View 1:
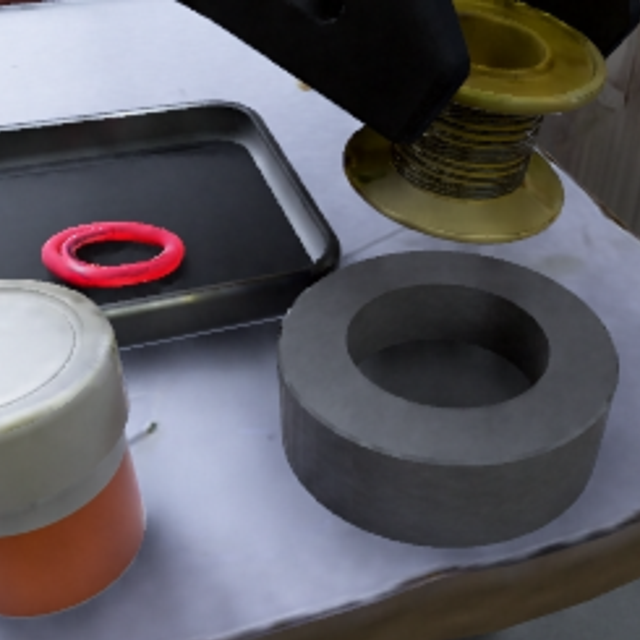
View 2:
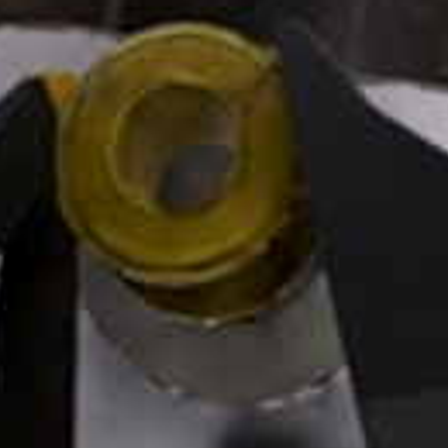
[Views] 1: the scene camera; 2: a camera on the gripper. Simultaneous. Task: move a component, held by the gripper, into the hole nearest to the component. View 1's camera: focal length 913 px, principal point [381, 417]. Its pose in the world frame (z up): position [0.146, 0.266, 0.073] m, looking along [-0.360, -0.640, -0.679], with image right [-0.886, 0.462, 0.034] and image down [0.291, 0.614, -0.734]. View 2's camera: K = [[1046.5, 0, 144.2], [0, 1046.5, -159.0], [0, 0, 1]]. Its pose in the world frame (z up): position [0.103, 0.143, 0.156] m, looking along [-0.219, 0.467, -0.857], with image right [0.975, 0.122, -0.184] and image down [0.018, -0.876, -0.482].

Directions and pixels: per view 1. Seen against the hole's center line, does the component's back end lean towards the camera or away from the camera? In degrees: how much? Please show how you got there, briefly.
If it were straight, the component would be seen about 62° from end-on
It's seen about 60° from end-on
Its back end leans 62 - 60 = 2° towards the camera, so its leading end points away from the camera
=> Towards, 2 degrees
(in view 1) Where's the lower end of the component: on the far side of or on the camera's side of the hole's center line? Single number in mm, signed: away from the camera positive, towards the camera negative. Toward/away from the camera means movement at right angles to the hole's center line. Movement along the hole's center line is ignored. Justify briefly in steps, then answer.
Leading end at [452, 179], hole at [447, 341]
Gap along the axis ≈ 27.1 mm
Pushed straight in, it lands at [438, 331]
Its miss has a component of 8.6 px away from the camera
Scale that way ≈ 3.79 px/mm
Offset = 8.6 / 3.79 = 2.3 mm
=> 2.3
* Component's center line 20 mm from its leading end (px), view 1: [487, 41]
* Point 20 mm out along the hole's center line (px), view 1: [459, 232]
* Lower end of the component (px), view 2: [208, 196]
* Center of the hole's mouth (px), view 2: [231, 210]
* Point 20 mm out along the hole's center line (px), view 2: [215, 185]
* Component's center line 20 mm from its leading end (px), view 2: [174, 144]
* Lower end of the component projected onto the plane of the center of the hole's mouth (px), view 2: [230, 229]
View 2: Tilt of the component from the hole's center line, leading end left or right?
Right
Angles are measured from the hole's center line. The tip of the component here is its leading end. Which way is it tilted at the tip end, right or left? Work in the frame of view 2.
right
